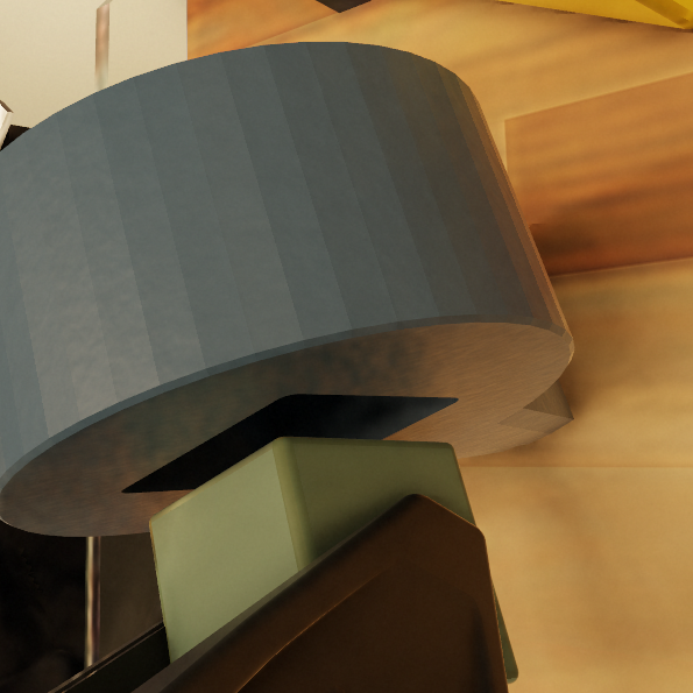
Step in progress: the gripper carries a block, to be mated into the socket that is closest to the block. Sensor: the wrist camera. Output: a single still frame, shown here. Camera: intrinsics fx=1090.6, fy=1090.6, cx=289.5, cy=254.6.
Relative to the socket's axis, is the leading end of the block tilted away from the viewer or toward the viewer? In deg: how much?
Away, 3°
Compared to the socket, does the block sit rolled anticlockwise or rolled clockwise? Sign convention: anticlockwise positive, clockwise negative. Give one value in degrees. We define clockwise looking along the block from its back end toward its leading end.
5
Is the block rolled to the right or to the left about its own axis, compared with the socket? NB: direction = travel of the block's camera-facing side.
Left
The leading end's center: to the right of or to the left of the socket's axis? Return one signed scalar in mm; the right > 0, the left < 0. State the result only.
-0.2
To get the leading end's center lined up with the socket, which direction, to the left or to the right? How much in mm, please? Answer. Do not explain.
Right, 0.2 mm
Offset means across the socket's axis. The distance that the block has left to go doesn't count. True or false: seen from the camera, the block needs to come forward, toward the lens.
True
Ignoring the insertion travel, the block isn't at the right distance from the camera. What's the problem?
It's too far from the camera.
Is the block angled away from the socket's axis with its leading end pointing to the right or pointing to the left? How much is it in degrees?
Right, 3°
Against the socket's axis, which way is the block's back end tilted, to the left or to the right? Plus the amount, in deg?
Left, 3°
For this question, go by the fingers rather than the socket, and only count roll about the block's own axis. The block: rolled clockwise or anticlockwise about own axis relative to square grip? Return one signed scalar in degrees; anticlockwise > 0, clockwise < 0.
4
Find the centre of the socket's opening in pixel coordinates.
(291, 445)
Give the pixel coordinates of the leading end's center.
(298, 478)
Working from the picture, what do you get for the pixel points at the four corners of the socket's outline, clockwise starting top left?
(114, 494), (287, 393), (465, 397), (295, 483)
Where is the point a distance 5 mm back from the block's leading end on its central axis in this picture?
(307, 516)
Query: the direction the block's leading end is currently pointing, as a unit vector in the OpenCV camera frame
[-0.21, -0.87, 0.44]
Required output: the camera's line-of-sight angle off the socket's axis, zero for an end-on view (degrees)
76°
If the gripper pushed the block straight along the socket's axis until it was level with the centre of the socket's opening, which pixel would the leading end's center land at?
(290, 449)
